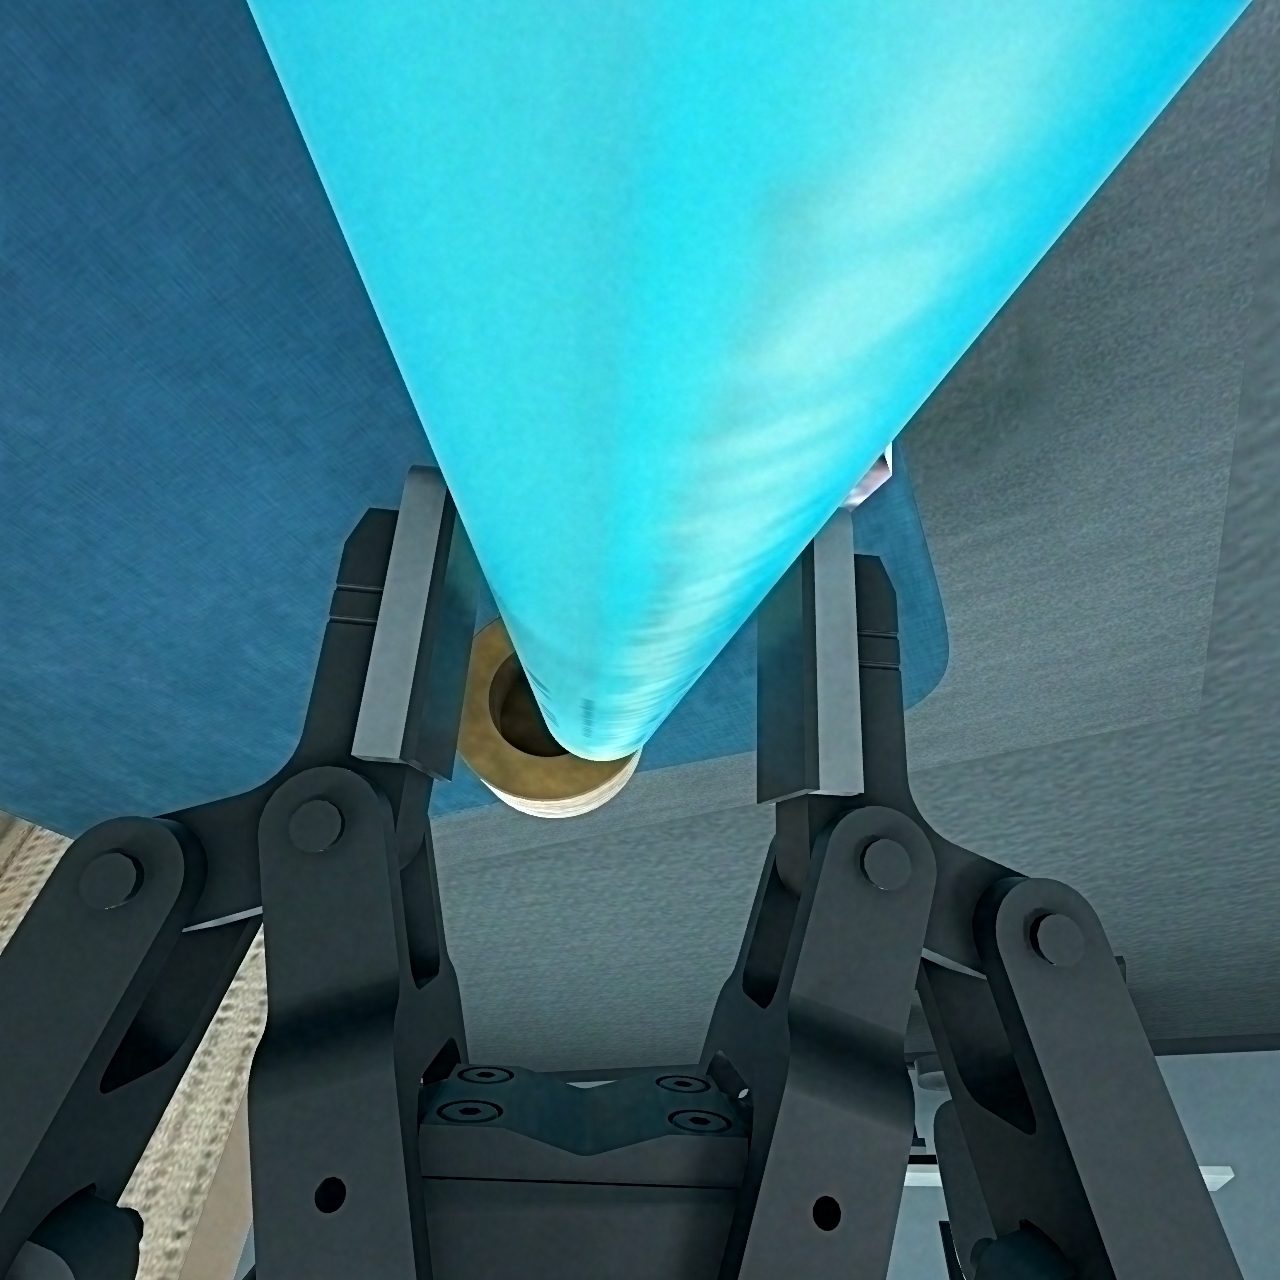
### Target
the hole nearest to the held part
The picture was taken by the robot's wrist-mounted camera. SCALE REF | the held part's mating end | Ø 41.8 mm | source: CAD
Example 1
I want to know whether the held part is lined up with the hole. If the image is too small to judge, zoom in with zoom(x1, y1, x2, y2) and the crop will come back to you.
zoom(390, 380, 940, 930)
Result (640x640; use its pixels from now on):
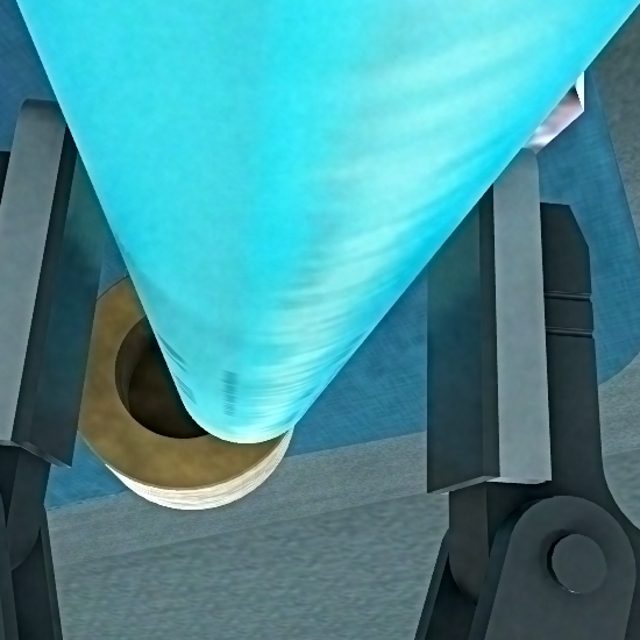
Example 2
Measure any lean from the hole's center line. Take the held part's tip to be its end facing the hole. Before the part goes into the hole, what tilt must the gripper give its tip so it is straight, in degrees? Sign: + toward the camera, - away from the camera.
+6°
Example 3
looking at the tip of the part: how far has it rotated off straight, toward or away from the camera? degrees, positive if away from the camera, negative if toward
+6°
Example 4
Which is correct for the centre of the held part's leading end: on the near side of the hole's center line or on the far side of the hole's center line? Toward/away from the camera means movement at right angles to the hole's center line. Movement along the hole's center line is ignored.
near side
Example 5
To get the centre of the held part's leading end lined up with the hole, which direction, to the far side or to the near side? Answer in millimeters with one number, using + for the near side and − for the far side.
-7.7
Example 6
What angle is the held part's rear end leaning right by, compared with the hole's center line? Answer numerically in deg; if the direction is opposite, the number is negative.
1
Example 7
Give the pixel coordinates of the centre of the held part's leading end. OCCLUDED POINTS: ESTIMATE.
(246,374)
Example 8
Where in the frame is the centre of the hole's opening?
(186,368)
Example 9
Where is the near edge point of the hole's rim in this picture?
(194,437)
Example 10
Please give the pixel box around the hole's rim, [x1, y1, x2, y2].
[114, 302, 256, 438]
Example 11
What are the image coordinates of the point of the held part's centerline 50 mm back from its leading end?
(252,340)
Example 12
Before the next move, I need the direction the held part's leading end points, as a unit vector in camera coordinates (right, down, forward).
[-0.08, 0.25, 0.97]
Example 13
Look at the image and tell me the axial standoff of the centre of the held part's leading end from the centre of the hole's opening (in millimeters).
11.3 mm
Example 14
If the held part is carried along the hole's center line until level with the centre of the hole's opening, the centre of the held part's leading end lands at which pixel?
(246,383)
